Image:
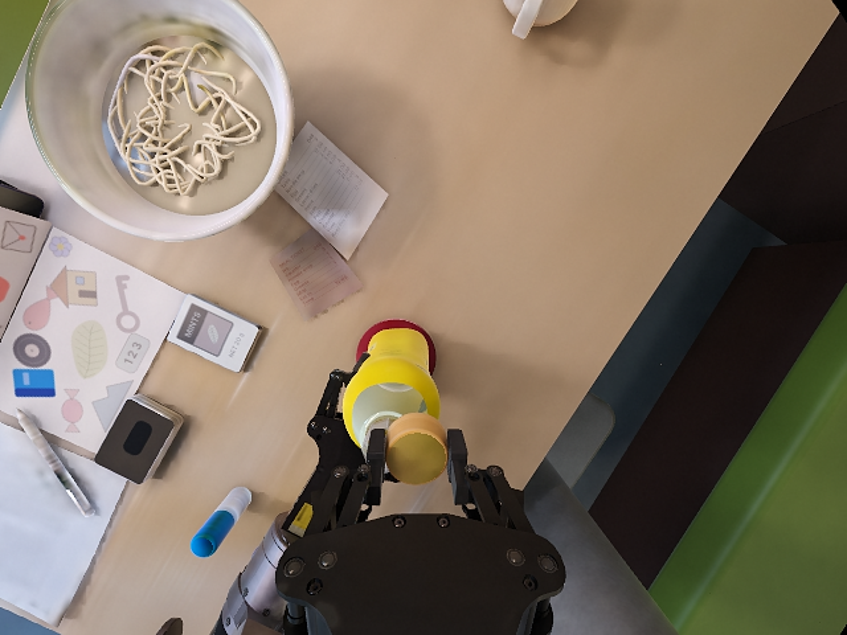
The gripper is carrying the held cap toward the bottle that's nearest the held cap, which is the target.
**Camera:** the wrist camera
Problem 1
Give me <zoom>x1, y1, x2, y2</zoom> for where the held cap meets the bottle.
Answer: <zoom>300, 350, 490, 540</zoom>
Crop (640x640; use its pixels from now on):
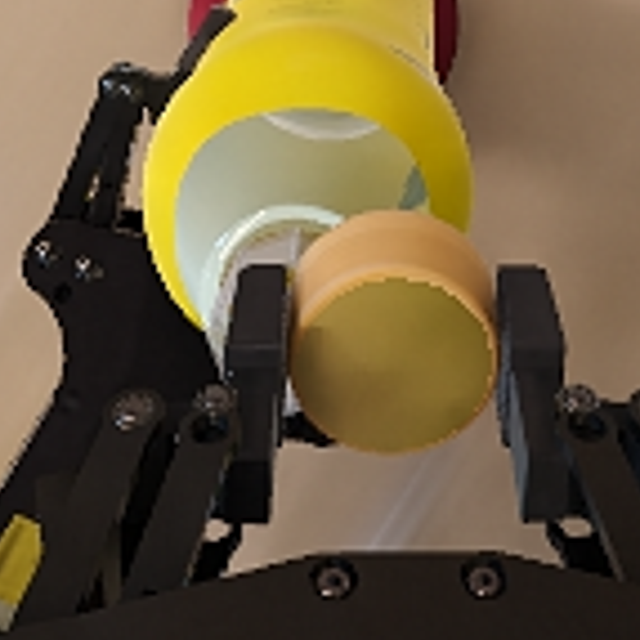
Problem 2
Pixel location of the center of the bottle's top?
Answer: (289, 338)
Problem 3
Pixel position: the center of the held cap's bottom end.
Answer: (391, 301)
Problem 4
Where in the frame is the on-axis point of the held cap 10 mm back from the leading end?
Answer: (393, 340)
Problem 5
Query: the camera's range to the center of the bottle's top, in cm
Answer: 20.5 cm
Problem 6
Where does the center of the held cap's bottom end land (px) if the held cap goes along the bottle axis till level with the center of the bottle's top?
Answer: (390, 288)
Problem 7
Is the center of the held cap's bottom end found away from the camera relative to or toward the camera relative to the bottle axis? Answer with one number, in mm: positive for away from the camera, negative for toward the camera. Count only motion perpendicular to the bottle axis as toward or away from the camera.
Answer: -9
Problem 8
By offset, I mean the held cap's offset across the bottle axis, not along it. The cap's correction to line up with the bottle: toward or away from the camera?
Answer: Away
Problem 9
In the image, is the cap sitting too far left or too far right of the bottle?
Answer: Right
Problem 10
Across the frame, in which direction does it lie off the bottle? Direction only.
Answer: right
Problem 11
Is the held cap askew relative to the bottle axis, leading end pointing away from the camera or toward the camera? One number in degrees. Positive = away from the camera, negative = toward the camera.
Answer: -7
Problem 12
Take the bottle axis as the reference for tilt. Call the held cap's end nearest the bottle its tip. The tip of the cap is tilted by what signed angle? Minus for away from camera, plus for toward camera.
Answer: +7°
